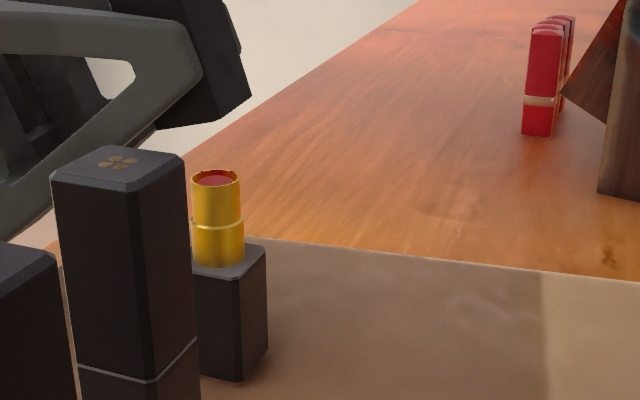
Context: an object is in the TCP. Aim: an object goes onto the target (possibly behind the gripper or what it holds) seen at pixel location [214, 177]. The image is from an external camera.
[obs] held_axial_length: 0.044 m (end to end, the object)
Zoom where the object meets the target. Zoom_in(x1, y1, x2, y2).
zoom_in(70, 0, 390, 320)
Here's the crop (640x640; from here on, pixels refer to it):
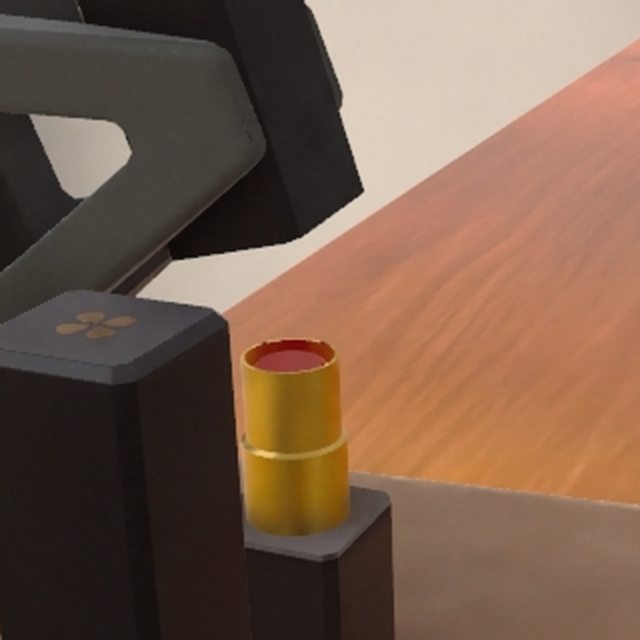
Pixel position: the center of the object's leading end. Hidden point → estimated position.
(268, 224)
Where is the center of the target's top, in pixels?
(289, 355)
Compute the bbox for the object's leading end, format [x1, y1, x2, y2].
[162, 188, 370, 263]
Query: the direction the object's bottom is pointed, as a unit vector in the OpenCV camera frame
[0.27, 0.90, 0.36]
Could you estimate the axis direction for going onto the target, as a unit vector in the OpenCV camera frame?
[0.00, 0.92, 0.39]
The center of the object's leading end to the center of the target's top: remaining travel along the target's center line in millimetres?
17.3 mm
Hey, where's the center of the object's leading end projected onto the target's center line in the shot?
(283, 231)
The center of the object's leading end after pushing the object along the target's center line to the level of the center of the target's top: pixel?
(275, 347)
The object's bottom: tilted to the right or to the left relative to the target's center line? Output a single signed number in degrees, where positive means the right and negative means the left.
+15
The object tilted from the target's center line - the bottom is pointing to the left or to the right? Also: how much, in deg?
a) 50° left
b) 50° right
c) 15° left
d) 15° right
d
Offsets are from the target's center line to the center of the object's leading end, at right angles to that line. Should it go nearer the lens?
Yes
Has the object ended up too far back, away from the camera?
Yes
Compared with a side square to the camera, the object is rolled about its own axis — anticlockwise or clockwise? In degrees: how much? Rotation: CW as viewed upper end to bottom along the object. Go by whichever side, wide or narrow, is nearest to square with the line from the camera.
36° clockwise
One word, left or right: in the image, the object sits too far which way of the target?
left
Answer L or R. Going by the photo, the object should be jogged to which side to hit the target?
R
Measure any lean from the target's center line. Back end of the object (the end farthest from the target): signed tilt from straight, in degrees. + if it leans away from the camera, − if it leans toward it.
4°
